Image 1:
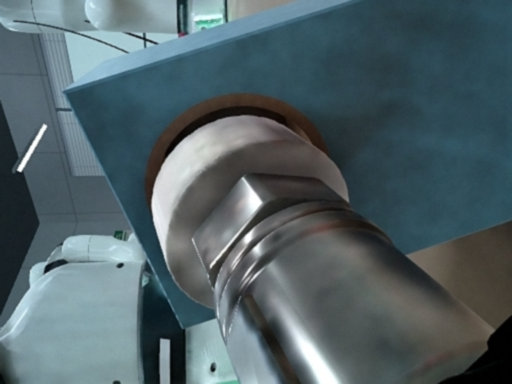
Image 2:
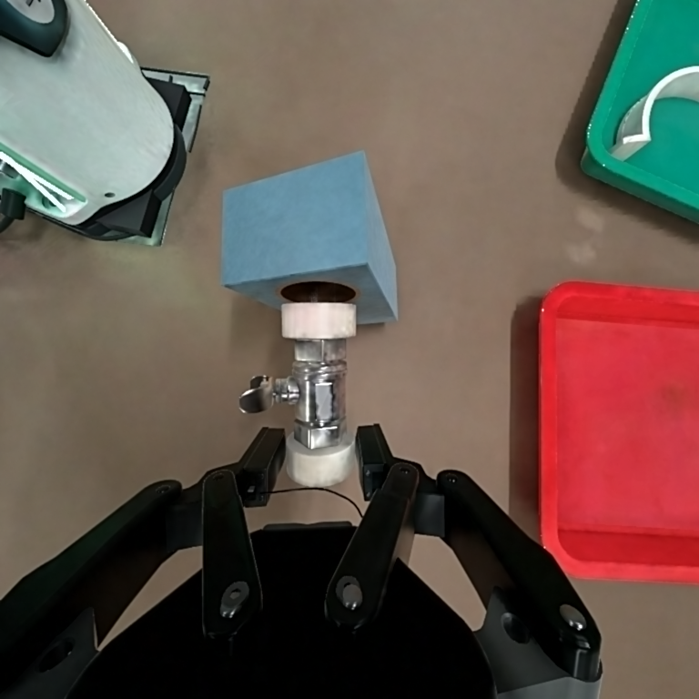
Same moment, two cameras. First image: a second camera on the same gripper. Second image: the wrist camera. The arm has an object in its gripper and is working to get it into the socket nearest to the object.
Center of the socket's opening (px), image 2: [318, 294]
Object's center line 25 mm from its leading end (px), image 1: [277, 251]
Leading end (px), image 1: [237, 197]
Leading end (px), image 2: [319, 305]
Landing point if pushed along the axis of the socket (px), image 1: [234, 186]
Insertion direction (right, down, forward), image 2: [-0.02, -1.00, 0.09]
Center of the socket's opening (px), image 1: [241, 187]
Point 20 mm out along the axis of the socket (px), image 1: [252, 223]
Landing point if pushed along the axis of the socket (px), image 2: [319, 293]
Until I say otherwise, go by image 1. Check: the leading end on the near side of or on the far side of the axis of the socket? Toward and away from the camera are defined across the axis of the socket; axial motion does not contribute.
Near side
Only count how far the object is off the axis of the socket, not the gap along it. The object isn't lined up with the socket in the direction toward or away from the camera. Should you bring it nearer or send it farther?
Farther
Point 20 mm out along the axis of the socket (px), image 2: [319, 327]
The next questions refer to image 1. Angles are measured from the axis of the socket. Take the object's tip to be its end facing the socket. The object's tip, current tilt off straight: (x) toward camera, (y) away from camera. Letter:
x
